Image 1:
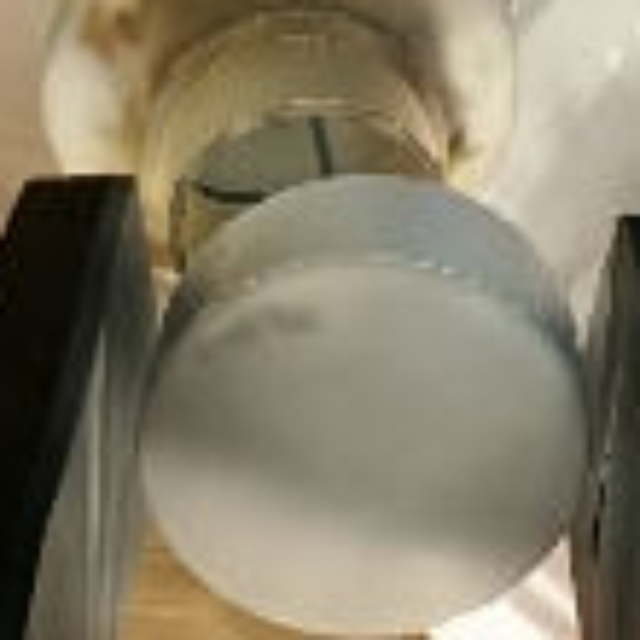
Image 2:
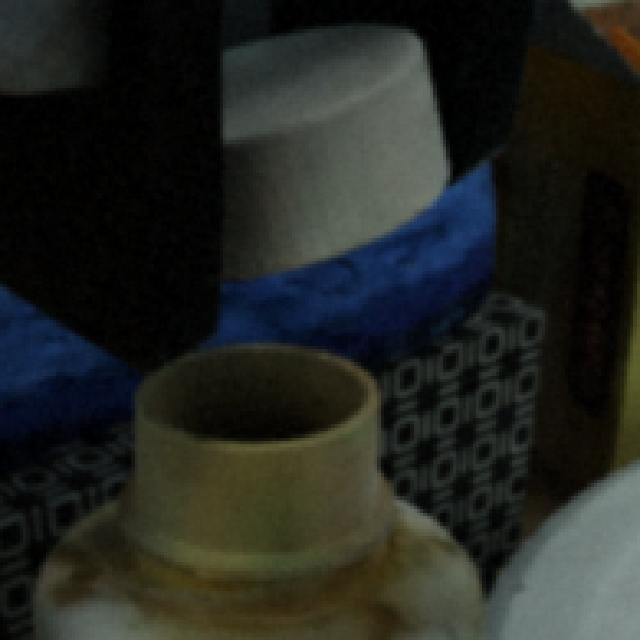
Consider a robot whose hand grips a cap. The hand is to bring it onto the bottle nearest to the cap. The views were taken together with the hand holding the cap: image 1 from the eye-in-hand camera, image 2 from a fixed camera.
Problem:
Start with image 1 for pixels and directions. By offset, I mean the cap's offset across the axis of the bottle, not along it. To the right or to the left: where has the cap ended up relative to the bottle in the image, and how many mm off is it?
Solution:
To the right, 2 mm

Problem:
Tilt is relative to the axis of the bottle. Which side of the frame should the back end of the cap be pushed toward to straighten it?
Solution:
Right

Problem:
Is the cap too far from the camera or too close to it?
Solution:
Too far from the camera, by 1 mm.

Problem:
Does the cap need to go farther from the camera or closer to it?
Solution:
Closer to the camera, by 1 mm.

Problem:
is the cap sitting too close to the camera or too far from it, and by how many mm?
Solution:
too far from the camera, 1 mm

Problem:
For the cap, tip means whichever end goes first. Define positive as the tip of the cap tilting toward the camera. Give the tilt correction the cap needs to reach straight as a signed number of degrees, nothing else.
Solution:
10

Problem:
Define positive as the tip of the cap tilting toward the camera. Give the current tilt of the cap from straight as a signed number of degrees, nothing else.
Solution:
-10

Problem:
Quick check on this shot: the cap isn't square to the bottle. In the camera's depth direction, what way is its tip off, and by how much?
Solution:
Away from the camera, 10°
